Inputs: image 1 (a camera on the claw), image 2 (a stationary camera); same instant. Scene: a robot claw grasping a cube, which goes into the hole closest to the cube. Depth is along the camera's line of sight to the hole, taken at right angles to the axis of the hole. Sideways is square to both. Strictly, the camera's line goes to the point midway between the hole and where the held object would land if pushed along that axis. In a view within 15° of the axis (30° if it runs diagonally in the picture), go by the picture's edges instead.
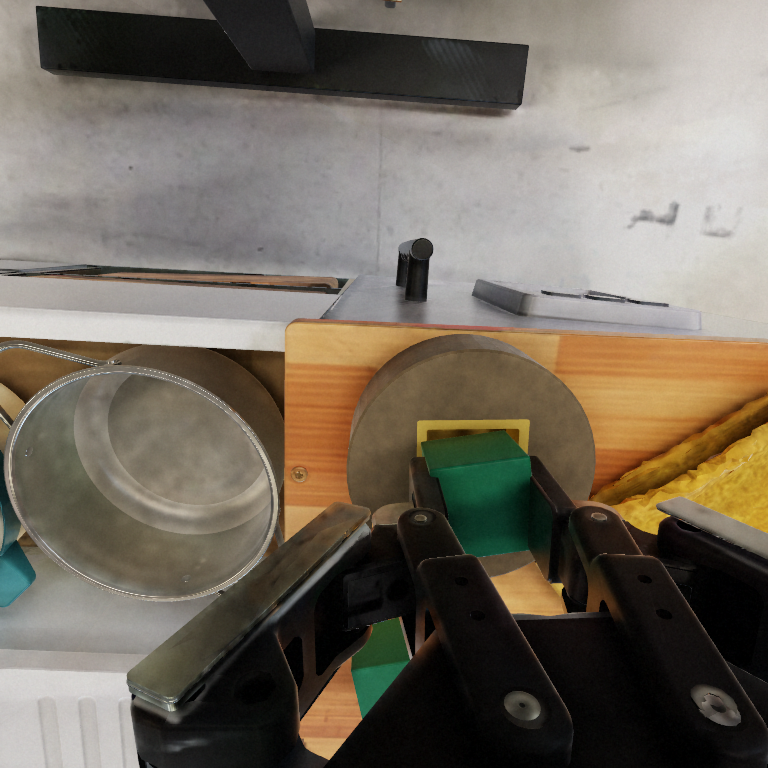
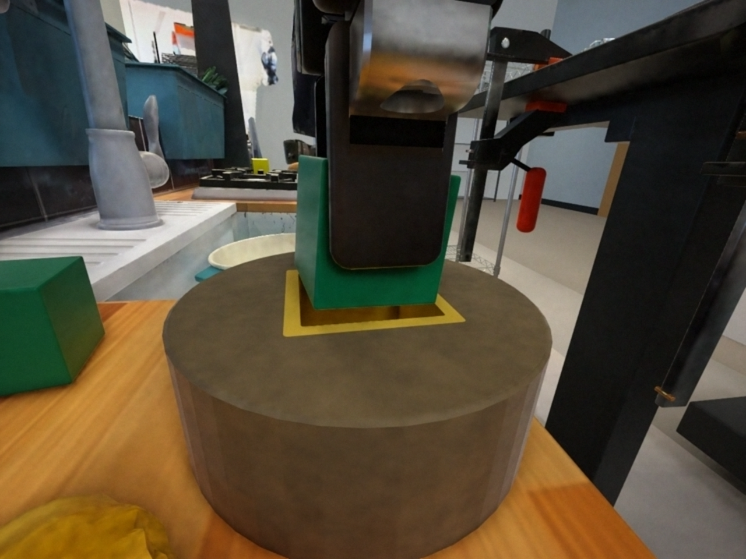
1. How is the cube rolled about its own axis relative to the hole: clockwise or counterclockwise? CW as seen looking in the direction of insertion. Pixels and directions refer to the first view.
Counterclockwise
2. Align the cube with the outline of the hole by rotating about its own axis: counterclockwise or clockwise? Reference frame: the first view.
Clockwise
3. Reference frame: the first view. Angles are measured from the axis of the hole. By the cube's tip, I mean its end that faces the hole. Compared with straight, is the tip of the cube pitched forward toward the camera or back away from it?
The tip is pitched back away from the camera.
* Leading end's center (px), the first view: (467, 475)
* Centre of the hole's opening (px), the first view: (471, 472)
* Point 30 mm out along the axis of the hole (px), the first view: (489, 514)
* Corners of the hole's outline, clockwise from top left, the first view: (426, 429), (519, 428), (514, 512), (425, 513)
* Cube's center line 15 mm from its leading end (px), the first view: (475, 492)
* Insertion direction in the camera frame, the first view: [-0.02, -0.26, 0.97]
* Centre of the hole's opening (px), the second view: (362, 291)
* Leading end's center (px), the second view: (359, 283)
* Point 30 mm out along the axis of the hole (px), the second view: (366, 168)
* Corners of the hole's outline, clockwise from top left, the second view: (298, 273), (402, 269), (446, 315), (300, 327)
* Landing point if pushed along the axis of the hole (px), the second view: (359, 289)
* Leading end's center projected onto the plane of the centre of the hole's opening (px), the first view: (466, 473)
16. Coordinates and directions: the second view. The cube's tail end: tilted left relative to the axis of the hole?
No
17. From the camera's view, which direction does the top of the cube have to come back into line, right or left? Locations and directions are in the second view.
Left
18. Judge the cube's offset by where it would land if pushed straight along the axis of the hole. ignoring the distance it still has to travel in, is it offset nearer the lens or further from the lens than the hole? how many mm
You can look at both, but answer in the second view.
further from the lens, 1.6 mm
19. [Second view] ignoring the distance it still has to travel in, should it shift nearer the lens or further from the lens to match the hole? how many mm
nearer the lens, 1.6 mm
